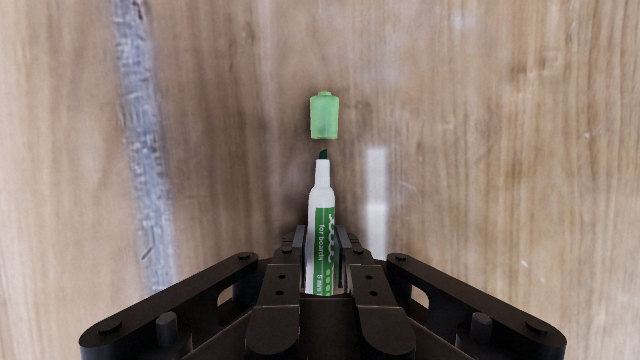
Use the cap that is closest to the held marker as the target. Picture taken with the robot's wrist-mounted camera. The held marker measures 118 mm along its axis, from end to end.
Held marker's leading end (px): (324, 148)
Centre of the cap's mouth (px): (324, 138)
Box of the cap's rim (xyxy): [316, 137, 332, 138]
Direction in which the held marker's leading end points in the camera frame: [0.03, -1.00, -0.08]
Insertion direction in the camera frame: [0.01, -1.00, -0.09]
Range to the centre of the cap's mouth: 14.6 cm
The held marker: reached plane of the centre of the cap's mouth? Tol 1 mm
No
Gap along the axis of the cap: 6.3 mm
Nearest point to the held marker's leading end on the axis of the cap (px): (323, 148)
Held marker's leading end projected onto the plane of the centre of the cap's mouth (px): (324, 138)
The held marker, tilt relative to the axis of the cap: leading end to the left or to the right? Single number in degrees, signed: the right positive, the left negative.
0.7
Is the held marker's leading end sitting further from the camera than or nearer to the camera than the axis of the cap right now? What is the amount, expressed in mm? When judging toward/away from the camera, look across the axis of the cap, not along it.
Unclear from this view: probably between 8.0 mm nearer and 22.0 mm further. I'd look again from closer, or from another side.
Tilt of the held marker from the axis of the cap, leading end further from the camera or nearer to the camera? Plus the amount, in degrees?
0.9° further
